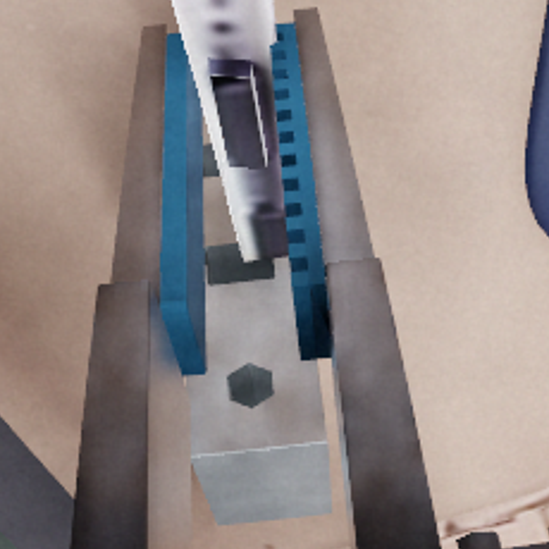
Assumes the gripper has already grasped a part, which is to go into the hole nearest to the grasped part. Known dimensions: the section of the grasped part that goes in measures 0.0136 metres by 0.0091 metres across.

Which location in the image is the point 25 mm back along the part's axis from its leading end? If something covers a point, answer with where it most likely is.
(264, 197)

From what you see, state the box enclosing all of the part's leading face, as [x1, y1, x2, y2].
[240, 221, 303, 263]

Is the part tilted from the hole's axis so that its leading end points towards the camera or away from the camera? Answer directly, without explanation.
away

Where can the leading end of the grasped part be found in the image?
(271, 242)

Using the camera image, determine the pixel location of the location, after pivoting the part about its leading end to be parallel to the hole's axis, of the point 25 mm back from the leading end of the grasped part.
(262, 171)

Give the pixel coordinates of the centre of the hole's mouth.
(239, 262)

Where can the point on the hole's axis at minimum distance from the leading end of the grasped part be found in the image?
(237, 247)

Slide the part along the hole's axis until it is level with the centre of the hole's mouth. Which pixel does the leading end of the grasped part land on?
(273, 256)

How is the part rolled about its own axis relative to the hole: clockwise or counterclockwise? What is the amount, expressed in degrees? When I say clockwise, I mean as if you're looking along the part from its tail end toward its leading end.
1° clockwise

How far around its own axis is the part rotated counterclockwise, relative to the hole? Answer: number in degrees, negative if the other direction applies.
-1
